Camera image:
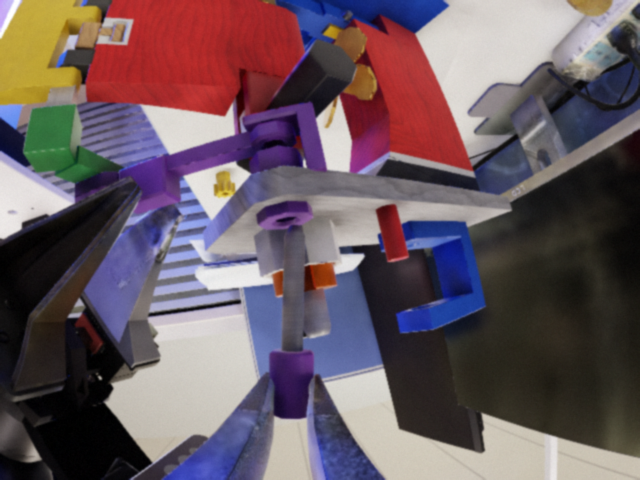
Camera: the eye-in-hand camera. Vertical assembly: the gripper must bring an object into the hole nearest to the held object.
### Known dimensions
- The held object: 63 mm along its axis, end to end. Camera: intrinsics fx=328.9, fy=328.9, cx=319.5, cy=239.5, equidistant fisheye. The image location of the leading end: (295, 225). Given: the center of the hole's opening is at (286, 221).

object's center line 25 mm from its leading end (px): (293, 300)
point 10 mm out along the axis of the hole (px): (291, 250)
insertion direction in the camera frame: [-0.19, -0.96, 0.20]
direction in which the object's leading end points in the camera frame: [0.01, -0.98, 0.21]
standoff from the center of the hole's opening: 2.2 mm
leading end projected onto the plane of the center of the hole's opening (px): (294, 219)
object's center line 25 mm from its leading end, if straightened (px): (308, 299)
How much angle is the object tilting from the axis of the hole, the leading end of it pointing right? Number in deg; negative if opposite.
12
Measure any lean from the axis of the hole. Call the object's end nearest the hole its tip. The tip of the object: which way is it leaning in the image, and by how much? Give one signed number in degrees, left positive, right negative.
-12°
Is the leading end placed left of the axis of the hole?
no
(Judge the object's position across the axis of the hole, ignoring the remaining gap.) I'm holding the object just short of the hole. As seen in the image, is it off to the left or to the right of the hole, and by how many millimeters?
To the right, 2.8 mm
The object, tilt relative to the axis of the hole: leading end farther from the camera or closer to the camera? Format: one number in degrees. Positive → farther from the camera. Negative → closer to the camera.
0
